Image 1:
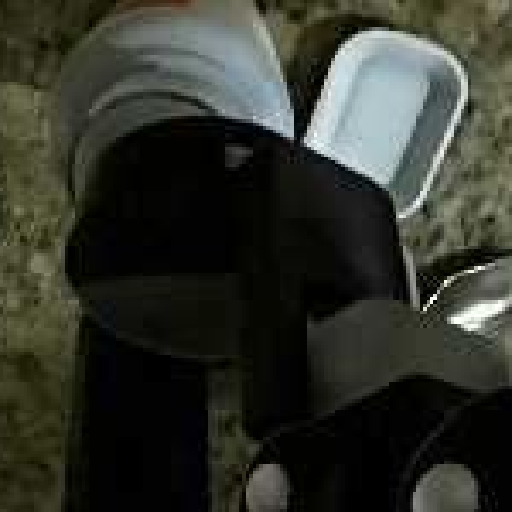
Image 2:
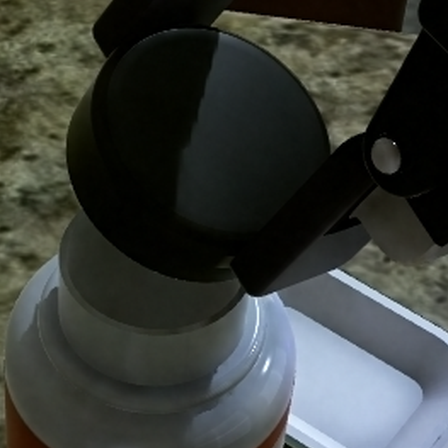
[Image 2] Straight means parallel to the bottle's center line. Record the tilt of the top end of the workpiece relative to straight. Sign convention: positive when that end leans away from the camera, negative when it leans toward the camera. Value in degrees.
-9°

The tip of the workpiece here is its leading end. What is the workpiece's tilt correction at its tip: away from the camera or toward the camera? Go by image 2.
The tip needs 9° toward the camera.

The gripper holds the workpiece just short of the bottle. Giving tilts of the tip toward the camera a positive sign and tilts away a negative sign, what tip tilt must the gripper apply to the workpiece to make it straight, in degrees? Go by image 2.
+9°

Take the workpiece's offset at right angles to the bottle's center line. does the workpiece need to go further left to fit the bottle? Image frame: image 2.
yes

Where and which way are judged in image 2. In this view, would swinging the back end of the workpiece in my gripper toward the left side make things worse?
No

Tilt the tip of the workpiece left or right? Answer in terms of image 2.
Right

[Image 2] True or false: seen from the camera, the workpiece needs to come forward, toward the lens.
True

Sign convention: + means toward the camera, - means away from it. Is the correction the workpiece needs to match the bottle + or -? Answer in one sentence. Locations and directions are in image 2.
The correction is +.

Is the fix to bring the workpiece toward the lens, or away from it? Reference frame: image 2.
Toward the lens, 8.2 mm.
